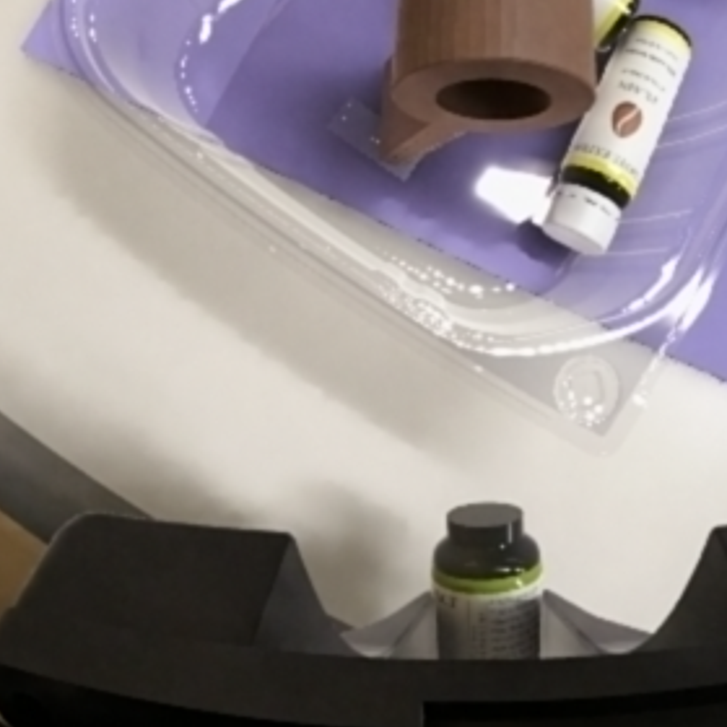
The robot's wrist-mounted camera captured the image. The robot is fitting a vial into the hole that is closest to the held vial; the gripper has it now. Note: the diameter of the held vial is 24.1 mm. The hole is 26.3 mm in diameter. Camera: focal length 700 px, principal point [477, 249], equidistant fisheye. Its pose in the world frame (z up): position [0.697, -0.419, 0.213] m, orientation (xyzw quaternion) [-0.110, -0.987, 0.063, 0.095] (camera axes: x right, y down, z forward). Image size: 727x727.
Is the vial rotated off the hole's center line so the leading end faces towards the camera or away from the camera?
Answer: Towards
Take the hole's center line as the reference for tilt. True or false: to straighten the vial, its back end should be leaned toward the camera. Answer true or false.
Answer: true
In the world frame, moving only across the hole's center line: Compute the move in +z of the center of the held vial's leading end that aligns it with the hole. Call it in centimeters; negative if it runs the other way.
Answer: -0.04
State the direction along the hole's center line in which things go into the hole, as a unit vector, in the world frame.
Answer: [-0.26, -0.97, 0.00]
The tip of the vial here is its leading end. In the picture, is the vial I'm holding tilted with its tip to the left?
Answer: Yes
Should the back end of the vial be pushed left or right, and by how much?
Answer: Left, 3°
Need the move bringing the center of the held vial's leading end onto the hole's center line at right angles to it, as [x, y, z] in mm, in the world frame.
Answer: [0.3, -0.1, -0.4]
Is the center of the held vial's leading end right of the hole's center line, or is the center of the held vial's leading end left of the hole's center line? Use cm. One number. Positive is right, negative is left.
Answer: 0.04
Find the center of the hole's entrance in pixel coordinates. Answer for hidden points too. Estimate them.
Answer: [493, 101]
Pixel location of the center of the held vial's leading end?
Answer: [484, 513]
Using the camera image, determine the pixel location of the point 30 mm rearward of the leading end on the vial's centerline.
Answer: [488, 635]
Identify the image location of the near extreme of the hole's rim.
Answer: [494, 78]
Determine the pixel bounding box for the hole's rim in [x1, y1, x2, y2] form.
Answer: [435, 78, 551, 120]
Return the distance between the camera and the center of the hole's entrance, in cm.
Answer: 15.8 cm
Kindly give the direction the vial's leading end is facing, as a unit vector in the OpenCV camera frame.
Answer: [-0.03, -1.00, 0.05]
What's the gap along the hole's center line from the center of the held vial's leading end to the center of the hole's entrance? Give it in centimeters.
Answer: 9.02 cm
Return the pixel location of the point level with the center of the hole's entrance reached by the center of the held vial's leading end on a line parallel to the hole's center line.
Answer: [495, 100]
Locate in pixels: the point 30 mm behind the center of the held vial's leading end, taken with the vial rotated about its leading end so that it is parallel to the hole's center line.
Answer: [480, 641]
